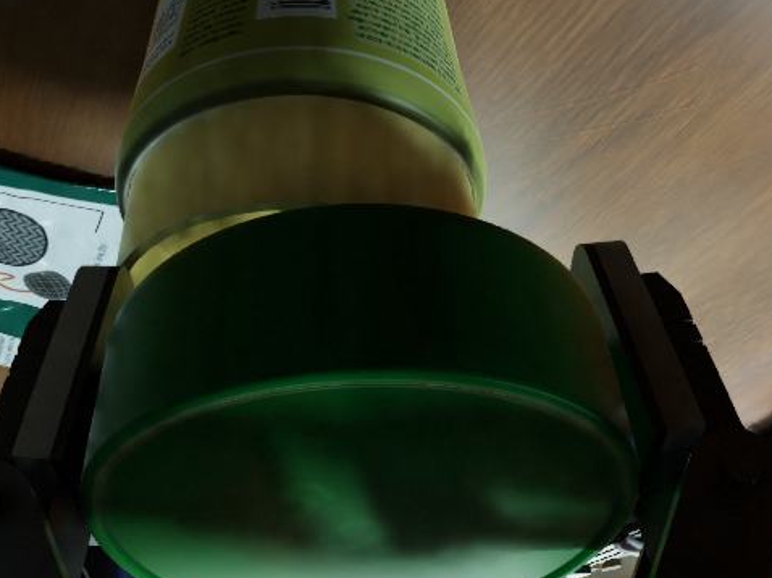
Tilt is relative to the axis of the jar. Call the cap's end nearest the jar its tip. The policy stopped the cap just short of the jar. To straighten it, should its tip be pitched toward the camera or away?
Its tip should be pitched toward the camera.
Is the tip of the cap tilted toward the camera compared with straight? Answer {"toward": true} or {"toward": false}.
{"toward": false}
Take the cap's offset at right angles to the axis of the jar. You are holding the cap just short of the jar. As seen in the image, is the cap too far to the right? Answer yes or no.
Yes
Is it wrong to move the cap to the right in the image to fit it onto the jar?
Yes
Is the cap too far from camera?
No
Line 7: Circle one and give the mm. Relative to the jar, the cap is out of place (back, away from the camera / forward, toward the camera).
Forward, toward the camera, 11.7 mm
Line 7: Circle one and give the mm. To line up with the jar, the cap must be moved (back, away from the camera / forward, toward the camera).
Back, away from the camera, 11.7 mm
